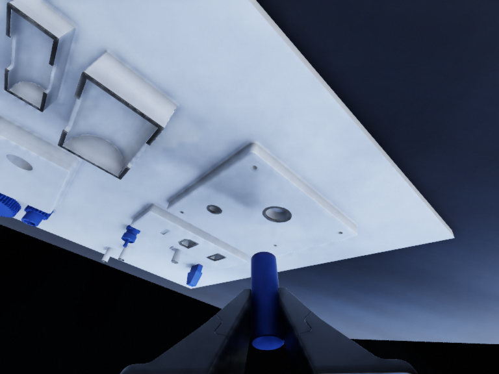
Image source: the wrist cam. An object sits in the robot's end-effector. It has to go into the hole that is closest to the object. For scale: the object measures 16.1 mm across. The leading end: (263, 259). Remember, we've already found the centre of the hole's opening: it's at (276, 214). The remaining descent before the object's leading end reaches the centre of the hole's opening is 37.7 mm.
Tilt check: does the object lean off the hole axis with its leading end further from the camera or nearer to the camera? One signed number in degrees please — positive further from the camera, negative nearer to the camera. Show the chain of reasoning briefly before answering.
If it were straight, the object would be seen about 68° from end-on
It's seen about 52° from end-on
Its back end leans 68 - 52 = 16° nearer to the camera, so its leading end points further from the camera
=> 16

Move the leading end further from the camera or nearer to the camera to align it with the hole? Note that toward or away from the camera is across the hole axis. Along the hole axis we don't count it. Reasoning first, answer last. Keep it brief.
Leading end at (263, 259), hole at (276, 214)
Gap along the axis ≈ 37.7 mm
Pushed straight in, it lands at (270, 210)
Its miss has a component of 3.6 px nearer to the camera
Scale that way ≈ 0.73 px/mm
Offset = 3.6 / 0.73 = 4.9 mm
=> Further

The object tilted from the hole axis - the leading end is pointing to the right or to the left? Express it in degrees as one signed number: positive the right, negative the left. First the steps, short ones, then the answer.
Leading end at (263, 259)
30 mm back along its center line: (265, 304)
If it were straight, that would be at (255, 309)
The difference has a component of 9.1 px to the right
At about 1.82 px/mm, that's 9.1 / 1.82 = 5.0 mm
Its back end leans asin(5.0 / 30) = 10° that way, so its leading end points to the left
=> -10

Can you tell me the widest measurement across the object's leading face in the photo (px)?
25 px

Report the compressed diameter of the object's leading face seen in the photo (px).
16 px

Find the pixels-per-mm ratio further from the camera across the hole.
0.7

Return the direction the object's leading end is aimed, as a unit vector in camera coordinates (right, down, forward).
[0.00, -0.58, 0.81]
